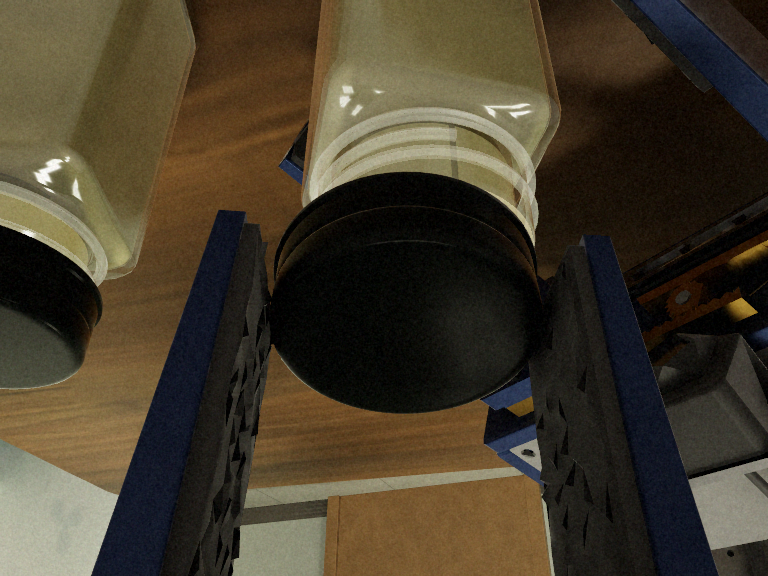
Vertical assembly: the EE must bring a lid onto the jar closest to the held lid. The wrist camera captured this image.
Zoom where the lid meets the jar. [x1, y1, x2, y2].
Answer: [200, 30, 640, 470]
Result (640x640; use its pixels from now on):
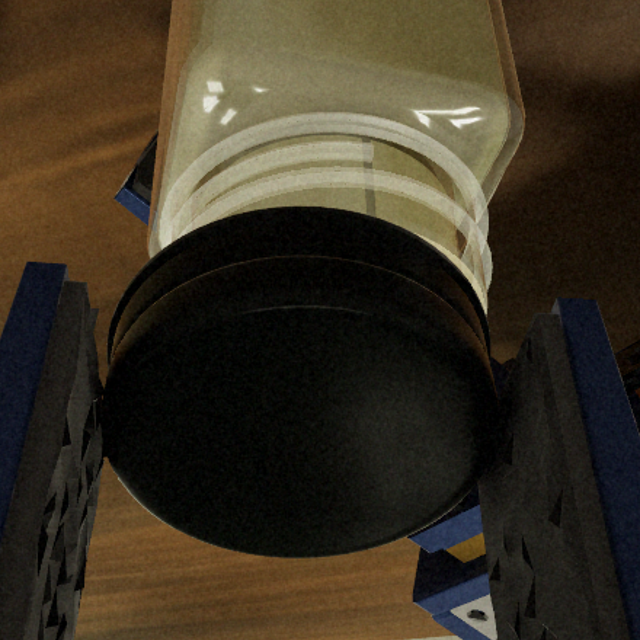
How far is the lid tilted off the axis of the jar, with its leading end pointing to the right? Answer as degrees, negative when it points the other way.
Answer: 0
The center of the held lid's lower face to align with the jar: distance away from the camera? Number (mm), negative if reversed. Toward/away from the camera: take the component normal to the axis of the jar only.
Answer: -0.4
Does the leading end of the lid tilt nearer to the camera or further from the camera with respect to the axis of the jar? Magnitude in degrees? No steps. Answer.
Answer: further, 12°
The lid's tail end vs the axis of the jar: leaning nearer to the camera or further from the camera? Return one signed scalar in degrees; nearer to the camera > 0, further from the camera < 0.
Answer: +12
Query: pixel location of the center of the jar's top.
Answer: (325, 327)
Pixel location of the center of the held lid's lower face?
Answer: (297, 361)
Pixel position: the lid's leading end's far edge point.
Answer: (302, 481)
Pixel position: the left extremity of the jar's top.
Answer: (165, 331)
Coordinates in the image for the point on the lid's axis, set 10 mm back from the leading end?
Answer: (298, 429)
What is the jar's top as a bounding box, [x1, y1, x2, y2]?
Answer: [165, 216, 486, 411]
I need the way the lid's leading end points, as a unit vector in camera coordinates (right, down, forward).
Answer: [0.01, -0.70, 0.71]
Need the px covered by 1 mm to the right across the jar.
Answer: 9.0
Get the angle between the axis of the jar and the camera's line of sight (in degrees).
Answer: 53°
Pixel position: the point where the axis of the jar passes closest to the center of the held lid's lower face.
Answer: (326, 359)
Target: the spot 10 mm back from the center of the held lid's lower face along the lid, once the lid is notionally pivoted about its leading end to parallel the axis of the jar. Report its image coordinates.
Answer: (298, 440)
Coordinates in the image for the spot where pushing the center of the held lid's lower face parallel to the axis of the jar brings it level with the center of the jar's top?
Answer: (297, 330)
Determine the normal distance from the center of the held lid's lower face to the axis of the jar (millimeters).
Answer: 3.2 mm
